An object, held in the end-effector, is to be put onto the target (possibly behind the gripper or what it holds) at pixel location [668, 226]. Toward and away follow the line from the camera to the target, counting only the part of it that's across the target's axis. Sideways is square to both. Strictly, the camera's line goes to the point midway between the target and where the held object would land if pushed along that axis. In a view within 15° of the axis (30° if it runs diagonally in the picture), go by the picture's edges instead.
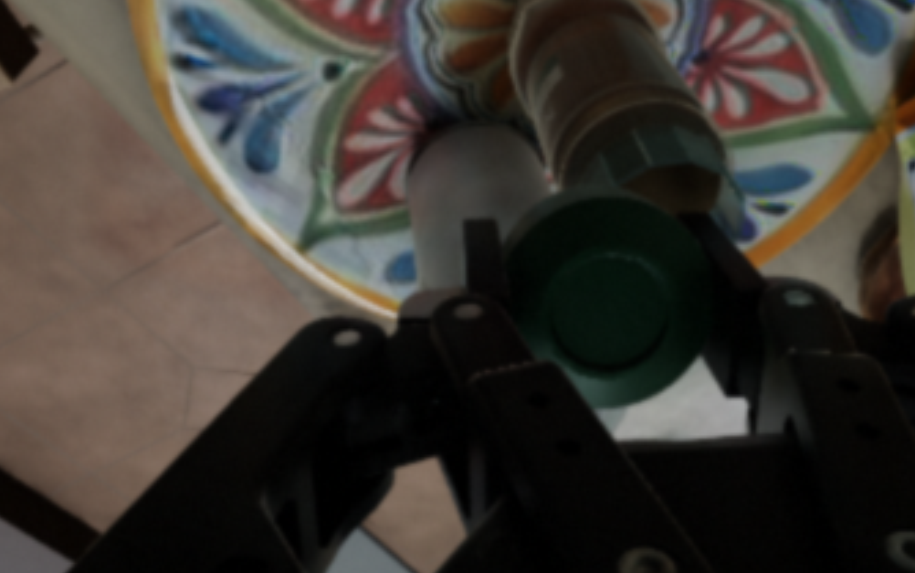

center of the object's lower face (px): [592, 281]
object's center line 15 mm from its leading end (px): [606, 306]
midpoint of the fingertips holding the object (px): [581, 254]
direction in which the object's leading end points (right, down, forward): [-0.06, -0.17, 0.98]
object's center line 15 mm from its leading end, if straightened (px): [610, 333]
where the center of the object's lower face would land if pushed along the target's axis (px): [582, 249]
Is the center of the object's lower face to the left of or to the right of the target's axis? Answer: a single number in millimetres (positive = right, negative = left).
-19
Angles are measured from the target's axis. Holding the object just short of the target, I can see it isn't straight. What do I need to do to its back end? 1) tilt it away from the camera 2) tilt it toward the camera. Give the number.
1
